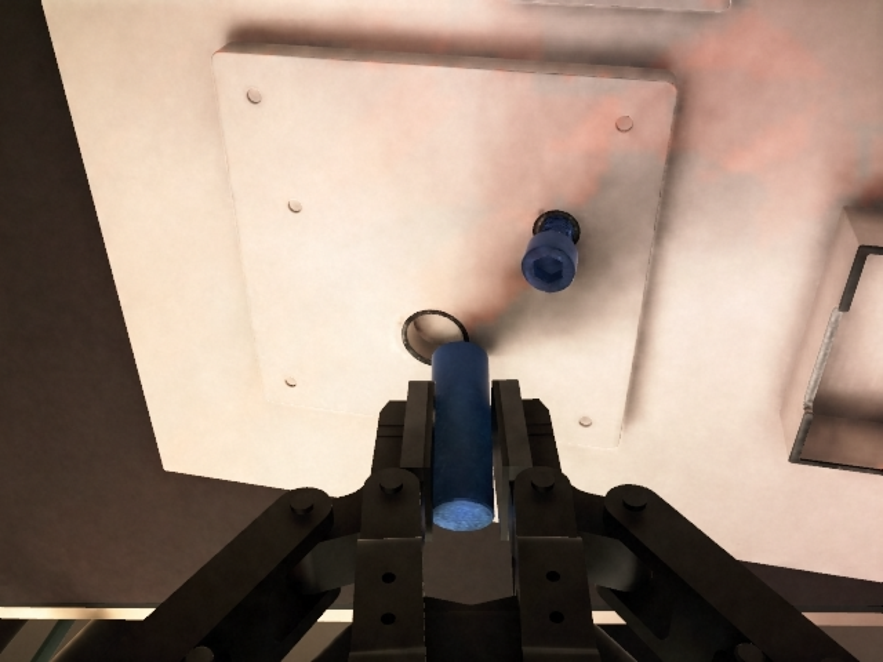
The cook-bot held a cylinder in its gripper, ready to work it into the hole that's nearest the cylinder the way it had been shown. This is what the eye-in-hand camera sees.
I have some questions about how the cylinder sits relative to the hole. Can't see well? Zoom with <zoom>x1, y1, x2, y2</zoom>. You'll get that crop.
<zoom>320, 260, 600, 540</zoom>
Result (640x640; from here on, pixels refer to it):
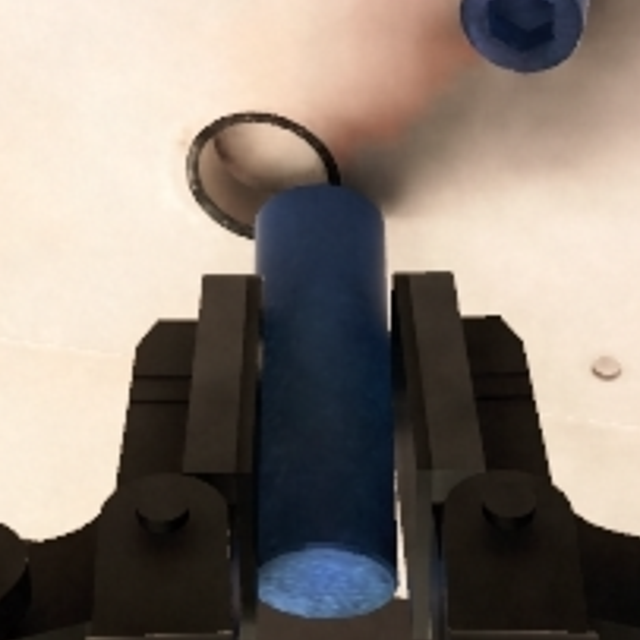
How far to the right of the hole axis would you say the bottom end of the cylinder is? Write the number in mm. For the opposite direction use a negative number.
8.5
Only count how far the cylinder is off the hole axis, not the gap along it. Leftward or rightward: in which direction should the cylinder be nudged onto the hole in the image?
Leftward
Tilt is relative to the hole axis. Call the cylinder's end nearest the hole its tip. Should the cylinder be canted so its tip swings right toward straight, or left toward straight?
Right
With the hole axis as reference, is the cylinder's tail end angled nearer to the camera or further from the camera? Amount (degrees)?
further, 10 degrees
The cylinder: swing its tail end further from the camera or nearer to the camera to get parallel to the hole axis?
nearer
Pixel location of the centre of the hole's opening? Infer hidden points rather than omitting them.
(262, 178)
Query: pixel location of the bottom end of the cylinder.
(320, 224)
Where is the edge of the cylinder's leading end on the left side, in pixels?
(255, 214)
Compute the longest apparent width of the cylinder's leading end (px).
130 px
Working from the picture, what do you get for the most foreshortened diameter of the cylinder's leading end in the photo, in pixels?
83 px
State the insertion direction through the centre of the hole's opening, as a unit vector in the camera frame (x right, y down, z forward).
[0.20, -0.56, 0.80]
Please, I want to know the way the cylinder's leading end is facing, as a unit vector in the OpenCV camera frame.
[0.01, -0.74, 0.67]
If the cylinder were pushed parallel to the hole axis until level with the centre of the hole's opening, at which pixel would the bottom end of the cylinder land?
(328, 197)
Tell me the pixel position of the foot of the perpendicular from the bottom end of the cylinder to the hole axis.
(253, 205)
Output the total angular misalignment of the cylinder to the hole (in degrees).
17 degrees
